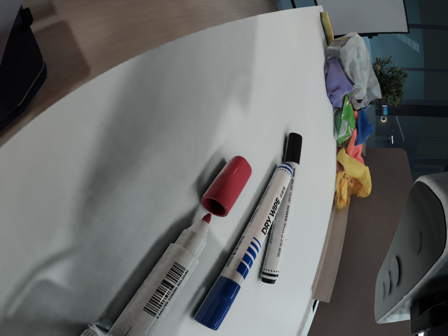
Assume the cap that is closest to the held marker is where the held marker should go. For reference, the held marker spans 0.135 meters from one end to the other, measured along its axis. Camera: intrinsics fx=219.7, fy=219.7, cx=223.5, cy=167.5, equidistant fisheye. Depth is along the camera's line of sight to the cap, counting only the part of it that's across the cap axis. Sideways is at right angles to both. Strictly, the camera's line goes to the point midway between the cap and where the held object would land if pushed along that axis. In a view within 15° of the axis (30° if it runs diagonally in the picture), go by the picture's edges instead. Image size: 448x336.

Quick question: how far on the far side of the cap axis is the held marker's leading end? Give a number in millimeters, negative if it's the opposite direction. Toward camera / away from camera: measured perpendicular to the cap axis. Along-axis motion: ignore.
2.5

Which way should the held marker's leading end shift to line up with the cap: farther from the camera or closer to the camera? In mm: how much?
2.5 mm closer

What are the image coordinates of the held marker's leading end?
(210,213)

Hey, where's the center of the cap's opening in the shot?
(214,207)

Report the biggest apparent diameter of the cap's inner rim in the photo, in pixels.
25

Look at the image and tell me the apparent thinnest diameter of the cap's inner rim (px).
12

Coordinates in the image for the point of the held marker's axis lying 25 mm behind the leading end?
(182,255)

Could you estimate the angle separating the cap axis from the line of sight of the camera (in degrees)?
60.9

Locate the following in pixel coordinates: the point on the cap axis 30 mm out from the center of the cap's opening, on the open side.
(179,257)

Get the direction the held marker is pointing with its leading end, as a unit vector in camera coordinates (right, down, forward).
[0.45, -0.64, 0.62]

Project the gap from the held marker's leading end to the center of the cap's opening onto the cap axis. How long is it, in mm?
2.9 mm

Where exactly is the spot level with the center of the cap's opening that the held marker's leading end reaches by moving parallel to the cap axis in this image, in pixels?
(213,209)
